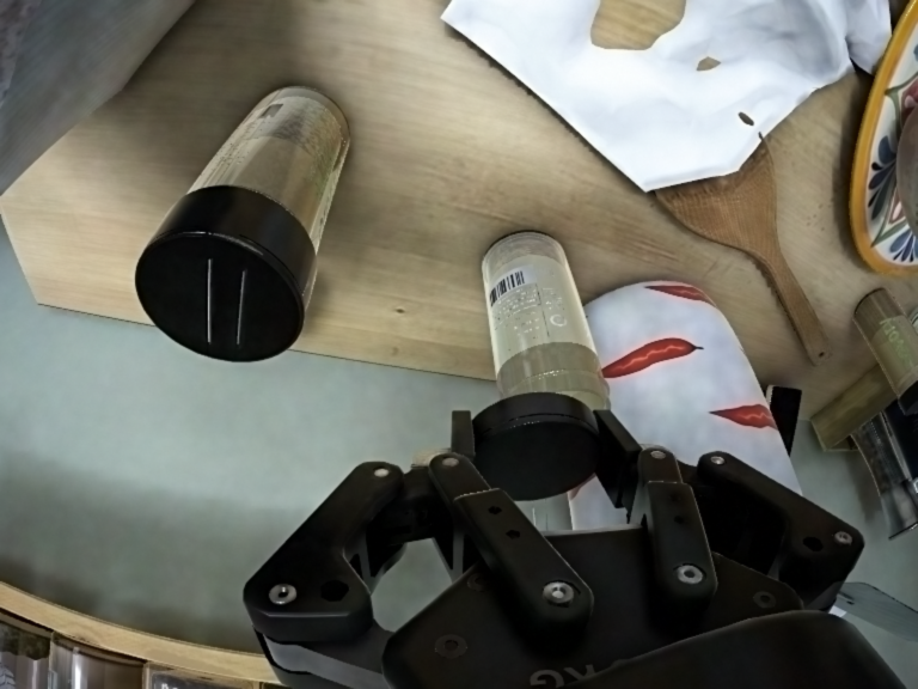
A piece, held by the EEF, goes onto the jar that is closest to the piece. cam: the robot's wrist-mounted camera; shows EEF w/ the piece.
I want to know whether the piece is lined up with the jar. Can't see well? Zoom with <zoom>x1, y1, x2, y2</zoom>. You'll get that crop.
<zoom>420, 280, 720, 580</zoom>
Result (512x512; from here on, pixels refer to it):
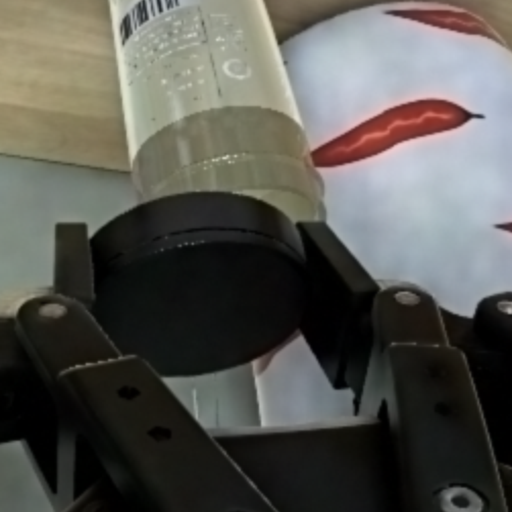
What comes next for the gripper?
Swing the piece's tail end 12 degrees away from the camera, pivoting on its leading end. Shift the piece 12 mm right and 11 mm away from the camera. Then guide it straight on.
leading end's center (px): (190,270)
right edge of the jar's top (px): (327,218)
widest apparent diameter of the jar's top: 187 px
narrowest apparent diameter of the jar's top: 87 px
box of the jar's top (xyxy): [140, 184, 325, 279]
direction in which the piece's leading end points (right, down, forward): [-0.02, -0.63, 0.77]
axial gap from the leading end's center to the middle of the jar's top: 12 mm
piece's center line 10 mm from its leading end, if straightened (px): (196,311)
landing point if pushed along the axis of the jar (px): (182,223)
